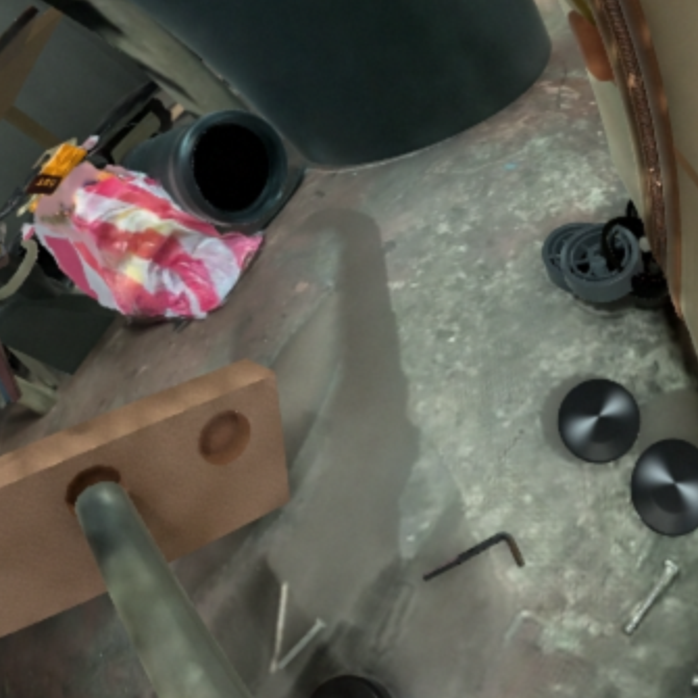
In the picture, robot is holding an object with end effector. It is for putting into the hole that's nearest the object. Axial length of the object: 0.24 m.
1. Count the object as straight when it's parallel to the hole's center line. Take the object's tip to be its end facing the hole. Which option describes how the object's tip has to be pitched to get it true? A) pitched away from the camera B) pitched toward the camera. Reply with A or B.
A

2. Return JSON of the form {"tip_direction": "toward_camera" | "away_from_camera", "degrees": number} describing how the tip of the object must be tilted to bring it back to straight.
{"tip_direction": "away_from_camera", "degrees": 11}

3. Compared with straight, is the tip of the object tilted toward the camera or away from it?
The tip is tilted 11° toward the camera.
